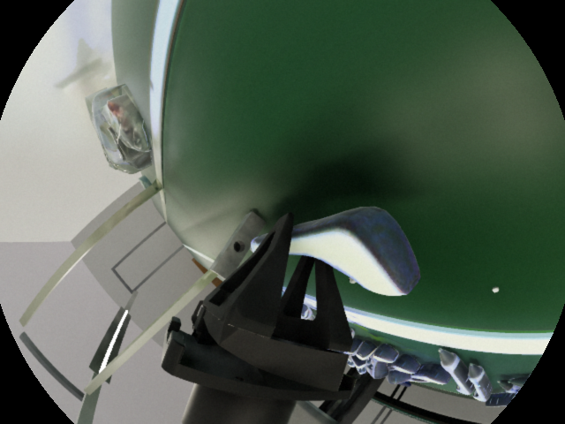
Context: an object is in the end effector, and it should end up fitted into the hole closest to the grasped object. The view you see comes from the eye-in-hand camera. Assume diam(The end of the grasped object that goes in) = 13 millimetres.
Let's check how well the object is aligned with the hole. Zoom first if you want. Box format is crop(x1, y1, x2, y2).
crop(200, 210, 300, 310)
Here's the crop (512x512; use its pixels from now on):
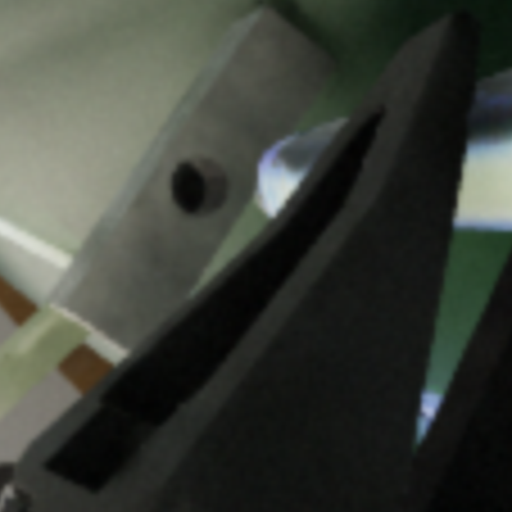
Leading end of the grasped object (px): [260, 195]
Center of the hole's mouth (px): [200, 186]
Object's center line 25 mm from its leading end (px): [297, 190]
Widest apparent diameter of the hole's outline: 61 px
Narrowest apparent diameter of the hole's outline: 57 px
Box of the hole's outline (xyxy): [170, 155, 229, 216]
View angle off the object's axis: 17°
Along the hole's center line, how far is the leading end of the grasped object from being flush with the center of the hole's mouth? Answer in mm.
Can't tell exactly at this size: about 6 to 32 mm. A closer look would settle it.
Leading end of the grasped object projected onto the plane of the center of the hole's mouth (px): [233, 197]
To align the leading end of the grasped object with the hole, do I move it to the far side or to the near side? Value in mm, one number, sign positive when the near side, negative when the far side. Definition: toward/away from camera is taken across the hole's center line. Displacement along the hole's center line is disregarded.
7.9
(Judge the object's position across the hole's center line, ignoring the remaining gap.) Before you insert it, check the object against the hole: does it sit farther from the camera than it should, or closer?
Farther
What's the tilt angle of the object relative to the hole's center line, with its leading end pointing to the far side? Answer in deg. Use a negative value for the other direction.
2
